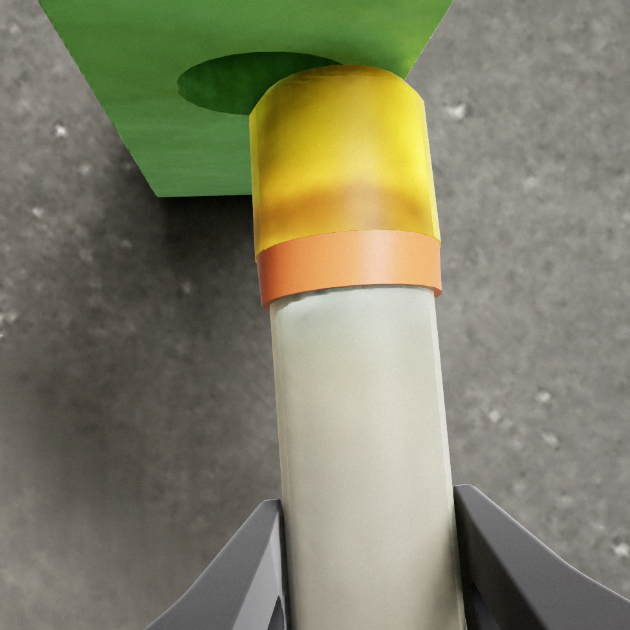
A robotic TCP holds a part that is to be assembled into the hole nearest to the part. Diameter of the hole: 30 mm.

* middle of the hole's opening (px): (267, 87)
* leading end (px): (335, 100)
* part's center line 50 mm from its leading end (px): (360, 411)
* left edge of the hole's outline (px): (177, 91)
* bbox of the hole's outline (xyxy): [175, 51, 357, 115]
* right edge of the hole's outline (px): (357, 83)
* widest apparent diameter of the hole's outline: 182 px
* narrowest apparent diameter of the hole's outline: 64 px
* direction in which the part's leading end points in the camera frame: [-0.08, -0.99, 0.12]
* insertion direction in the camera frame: [-0.05, -1.00, 0.01]
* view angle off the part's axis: 65 deg
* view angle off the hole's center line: 71 deg
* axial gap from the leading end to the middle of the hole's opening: 4.1 mm
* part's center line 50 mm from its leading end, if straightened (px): (352, 409)

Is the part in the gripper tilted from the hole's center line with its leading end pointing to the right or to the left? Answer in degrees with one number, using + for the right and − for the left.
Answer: -1

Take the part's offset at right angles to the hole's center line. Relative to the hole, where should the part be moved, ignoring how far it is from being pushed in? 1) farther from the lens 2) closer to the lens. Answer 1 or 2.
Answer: 1

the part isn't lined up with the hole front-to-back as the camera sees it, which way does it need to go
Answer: back, away from the camera

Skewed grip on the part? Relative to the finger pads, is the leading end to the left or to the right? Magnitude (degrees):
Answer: 0 deg

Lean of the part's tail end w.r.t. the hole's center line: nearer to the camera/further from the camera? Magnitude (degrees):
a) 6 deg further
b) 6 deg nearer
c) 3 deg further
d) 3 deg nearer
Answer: b

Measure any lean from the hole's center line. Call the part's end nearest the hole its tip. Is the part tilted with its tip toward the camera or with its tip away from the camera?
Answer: It's tilted 6° with its tip away from the camera.
